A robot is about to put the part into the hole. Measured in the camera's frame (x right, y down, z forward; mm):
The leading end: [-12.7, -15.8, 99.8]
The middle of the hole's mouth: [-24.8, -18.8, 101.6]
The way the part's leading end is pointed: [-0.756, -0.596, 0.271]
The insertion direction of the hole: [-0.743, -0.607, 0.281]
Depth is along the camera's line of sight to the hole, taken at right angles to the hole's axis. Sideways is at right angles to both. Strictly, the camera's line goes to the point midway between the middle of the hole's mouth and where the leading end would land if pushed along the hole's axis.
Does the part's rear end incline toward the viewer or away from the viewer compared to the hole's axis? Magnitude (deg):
away, 1 degree
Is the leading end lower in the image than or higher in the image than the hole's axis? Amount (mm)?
higher, 5 mm
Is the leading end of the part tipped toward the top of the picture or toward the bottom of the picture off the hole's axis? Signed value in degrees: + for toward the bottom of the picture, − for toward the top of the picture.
1
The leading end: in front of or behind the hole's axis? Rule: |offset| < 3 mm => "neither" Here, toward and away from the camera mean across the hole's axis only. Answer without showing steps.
neither
